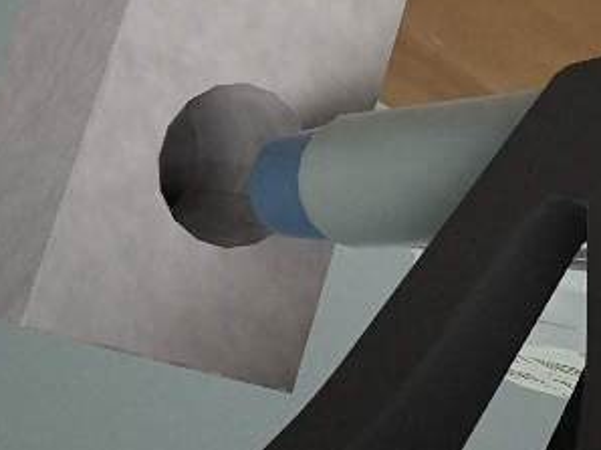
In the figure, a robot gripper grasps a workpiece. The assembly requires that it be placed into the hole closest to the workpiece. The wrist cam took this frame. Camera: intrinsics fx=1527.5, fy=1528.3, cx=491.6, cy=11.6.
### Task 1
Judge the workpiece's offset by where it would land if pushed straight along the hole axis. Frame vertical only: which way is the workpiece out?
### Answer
Toward the bottom

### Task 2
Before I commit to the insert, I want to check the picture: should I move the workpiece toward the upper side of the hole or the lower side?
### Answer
Move it toward the upper side in the picture.

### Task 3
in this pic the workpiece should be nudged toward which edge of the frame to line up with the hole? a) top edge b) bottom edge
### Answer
a

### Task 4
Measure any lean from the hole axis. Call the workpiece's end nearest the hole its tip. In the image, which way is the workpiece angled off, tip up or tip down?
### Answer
Tip down

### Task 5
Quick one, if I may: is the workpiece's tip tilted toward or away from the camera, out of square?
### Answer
Toward

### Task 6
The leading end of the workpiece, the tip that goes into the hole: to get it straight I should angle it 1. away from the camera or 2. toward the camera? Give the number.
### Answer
1

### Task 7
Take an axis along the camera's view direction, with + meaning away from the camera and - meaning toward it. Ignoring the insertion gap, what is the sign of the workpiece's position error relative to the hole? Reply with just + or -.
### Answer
+
